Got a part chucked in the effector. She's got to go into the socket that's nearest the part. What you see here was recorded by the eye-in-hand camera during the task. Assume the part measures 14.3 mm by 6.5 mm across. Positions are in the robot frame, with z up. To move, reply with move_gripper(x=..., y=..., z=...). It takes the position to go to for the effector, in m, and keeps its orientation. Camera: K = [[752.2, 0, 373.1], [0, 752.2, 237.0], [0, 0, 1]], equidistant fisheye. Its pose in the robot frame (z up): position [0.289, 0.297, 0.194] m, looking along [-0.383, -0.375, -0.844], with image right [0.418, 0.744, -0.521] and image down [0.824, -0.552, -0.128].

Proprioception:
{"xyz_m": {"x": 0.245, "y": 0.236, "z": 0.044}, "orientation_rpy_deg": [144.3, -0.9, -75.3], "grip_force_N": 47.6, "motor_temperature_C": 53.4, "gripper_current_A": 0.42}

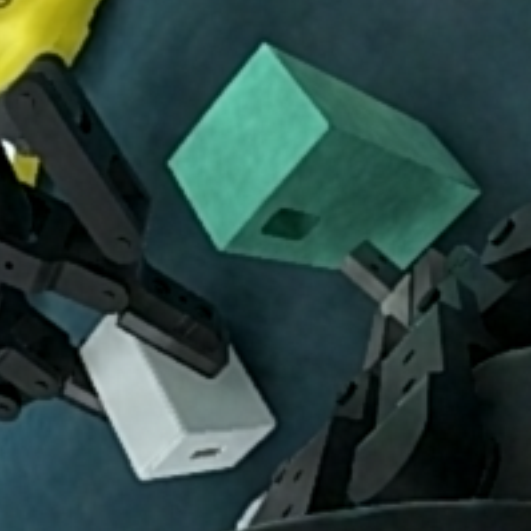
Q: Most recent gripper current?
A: 0.42 A
